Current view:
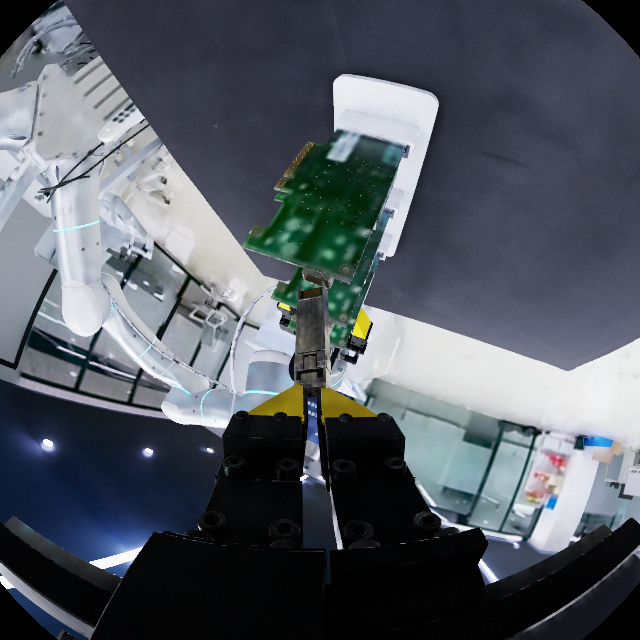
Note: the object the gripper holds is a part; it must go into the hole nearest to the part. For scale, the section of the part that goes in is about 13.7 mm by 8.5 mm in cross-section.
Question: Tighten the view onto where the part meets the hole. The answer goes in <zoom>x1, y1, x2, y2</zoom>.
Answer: <zoom>220, 250, 370, 400</zoom>
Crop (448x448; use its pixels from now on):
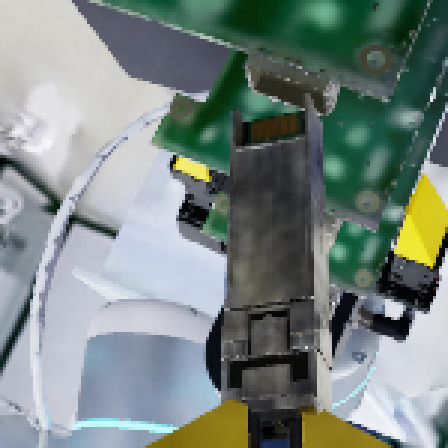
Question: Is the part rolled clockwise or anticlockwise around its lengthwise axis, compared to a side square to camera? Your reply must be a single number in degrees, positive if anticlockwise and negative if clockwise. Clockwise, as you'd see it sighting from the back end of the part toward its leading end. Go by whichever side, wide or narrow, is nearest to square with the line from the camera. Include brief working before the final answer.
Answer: Across its leading end, its midline runs from (239,120) to (315,105)
Square to the camera, that would run from (237,112) to (317,112)
So it's rolled about 17° anticlockwise
Answer: +17
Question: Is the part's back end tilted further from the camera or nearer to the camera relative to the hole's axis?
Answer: nearer
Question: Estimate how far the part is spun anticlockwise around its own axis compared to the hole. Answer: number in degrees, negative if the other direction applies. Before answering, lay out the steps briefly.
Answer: Across its leading end, its midline runs from (239,120) to (315,105)
Matched to the hole, that would run from (237,113) to (317,112)
So it's rolled about 15° anticlockwise
Answer: +15
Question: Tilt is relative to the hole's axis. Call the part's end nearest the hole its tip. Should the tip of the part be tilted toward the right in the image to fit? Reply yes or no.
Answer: yes
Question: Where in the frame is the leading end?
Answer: (277,112)
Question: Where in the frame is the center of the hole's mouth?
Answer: (287,90)
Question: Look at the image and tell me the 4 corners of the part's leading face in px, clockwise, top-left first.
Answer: (231,104), (309,88), (322,120), (247,135)
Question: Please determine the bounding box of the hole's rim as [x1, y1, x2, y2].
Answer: [247, 64, 325, 115]
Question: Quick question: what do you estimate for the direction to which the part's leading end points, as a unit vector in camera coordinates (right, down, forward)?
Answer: [-0.01, -0.81, 0.58]
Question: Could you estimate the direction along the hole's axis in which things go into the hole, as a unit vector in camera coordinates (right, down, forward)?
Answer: [0.39, -0.88, 0.26]
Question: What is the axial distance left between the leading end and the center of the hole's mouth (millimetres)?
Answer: 4.3 mm
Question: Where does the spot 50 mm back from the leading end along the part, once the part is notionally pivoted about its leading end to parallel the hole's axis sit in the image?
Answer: (153,382)
